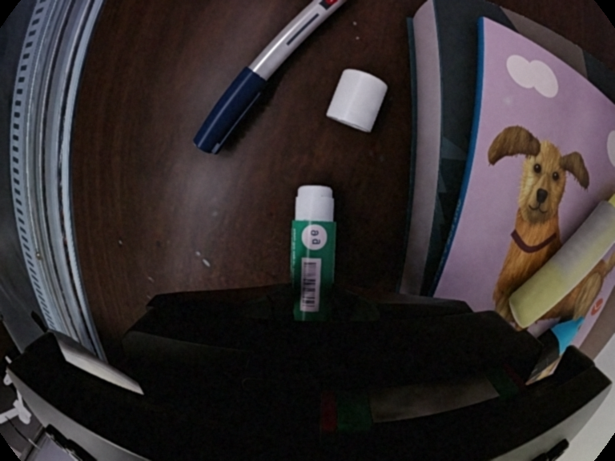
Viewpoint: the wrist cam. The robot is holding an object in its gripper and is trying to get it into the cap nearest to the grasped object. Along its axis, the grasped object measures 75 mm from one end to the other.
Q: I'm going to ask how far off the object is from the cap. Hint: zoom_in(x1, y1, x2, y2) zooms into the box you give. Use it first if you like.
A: zoom_in(190, 60, 490, 360)
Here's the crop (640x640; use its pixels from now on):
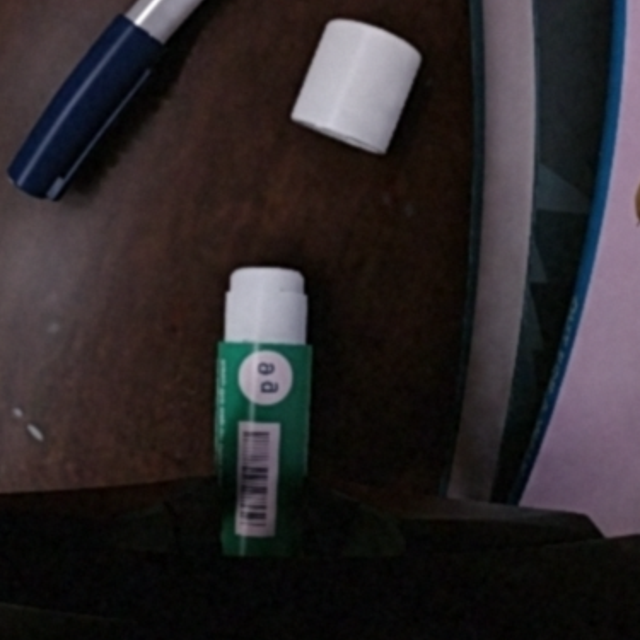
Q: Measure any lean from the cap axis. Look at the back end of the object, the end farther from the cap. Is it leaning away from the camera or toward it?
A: Toward it
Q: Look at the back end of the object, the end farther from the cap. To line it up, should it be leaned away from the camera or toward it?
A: Away
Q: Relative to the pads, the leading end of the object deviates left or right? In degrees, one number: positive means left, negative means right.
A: -0.8
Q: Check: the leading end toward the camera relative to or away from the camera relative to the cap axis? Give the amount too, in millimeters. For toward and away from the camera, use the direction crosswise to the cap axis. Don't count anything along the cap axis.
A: Hard to tell from this view: somewhere between 20 mm toward and 5 mm away. I'd look again from closer, or from another side.
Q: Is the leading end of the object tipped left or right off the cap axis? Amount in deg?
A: Left, 19.0 degrees
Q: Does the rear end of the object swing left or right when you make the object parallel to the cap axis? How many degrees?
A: Left, 19.0 degrees
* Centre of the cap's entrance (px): [337, 136]
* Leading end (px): [267, 272]
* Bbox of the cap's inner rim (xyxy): [297, 120, 378, 152]
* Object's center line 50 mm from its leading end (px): [258, 512]
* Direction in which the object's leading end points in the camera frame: [0.04, -1.00, -0.03]
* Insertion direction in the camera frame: [0.34, -0.86, -0.38]
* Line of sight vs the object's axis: 81.8 degrees
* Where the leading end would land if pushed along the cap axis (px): [322, 130]
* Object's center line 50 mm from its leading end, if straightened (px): [195, 464]
